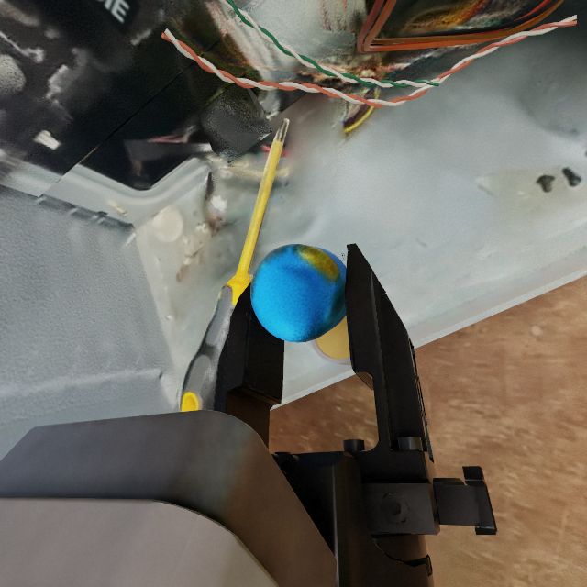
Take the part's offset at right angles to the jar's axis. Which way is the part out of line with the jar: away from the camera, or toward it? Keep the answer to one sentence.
It is out of line away from the camera.
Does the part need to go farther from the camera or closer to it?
Closer to the camera, by 3.7 mm.
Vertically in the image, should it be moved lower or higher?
Lower
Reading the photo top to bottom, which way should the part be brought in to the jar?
Toward the bottom
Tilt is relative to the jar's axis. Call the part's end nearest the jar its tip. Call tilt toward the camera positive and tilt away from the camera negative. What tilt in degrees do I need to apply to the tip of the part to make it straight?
+3°
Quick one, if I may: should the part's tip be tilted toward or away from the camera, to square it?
Toward
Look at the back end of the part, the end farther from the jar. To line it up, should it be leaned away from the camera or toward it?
Away
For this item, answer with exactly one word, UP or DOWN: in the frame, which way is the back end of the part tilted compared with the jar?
DOWN
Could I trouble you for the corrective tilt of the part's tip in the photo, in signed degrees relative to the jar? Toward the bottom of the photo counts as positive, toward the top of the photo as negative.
+9°
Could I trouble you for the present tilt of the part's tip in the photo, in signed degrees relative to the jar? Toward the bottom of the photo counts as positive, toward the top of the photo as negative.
-9°
